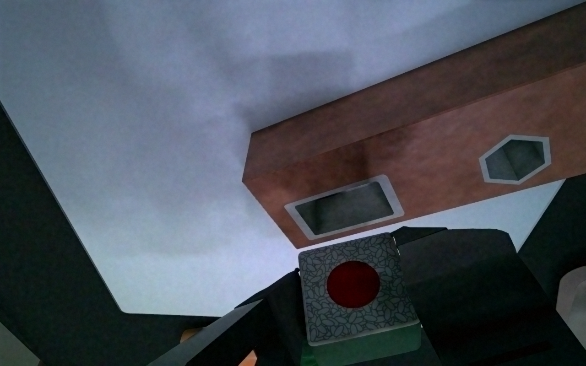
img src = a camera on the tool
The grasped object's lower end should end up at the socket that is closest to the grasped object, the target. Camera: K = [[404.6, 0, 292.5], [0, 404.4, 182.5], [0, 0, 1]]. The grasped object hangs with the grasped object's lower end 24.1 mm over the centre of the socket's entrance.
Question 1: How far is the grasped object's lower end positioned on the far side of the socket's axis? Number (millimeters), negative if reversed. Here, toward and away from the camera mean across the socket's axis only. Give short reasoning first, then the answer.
Leading end at [346, 255], socket at [344, 210]
Gap along the axis ≈ 24.1 mm
Pushed straight in, it lands at [344, 210]
Its miss has a component of 0.1 px toward the camera
Scale that way ≈ 1.52 px/mm
Offset = 0.1 / 1.52 = 0.1 mm
Answer: -0.1
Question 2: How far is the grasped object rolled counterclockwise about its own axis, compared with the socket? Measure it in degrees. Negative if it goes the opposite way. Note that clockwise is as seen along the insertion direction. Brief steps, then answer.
Across its leading end, its midline runs from [302, 265] to [391, 244]
Matched to the socket, that would run from [305, 270] to [389, 238]
So it's rolled about 14° clockwise
Answer: -14
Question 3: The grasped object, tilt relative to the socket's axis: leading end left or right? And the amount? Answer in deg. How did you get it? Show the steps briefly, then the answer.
Leading end at [346, 255]
30 mm back along its center line: [364, 326]
If it were straight, that would be at [350, 326]
The difference has a component of 14.4 px right
At about 2.92 px/mm, that's 14.4 / 2.92 = 4.9 mm
Its back end leans asin(4.9 / 30) = 9° that way, so its leading end points left
Answer: left, 9 deg
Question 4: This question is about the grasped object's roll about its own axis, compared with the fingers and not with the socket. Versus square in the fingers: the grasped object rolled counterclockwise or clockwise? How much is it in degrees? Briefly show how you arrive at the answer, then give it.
Across its leading end, its midline runs from [302, 265] to [391, 244]
Square in the fingers, that would run from [306, 271] to [389, 238]
So it's rolled about 16° clockwise
Answer: clockwise, 16 deg
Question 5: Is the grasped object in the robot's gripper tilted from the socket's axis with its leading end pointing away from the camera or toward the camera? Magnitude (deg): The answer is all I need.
toward, 2 deg
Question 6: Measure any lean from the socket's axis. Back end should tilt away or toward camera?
toward
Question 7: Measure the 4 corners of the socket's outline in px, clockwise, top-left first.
[293, 206], [377, 180], [394, 214], [315, 235]
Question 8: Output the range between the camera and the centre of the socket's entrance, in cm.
18.0 cm
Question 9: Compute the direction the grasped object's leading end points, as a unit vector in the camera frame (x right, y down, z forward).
[-0.12, -0.70, 0.70]
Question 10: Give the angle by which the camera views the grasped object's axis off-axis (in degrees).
57 deg
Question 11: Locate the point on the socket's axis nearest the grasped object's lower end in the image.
[346, 255]
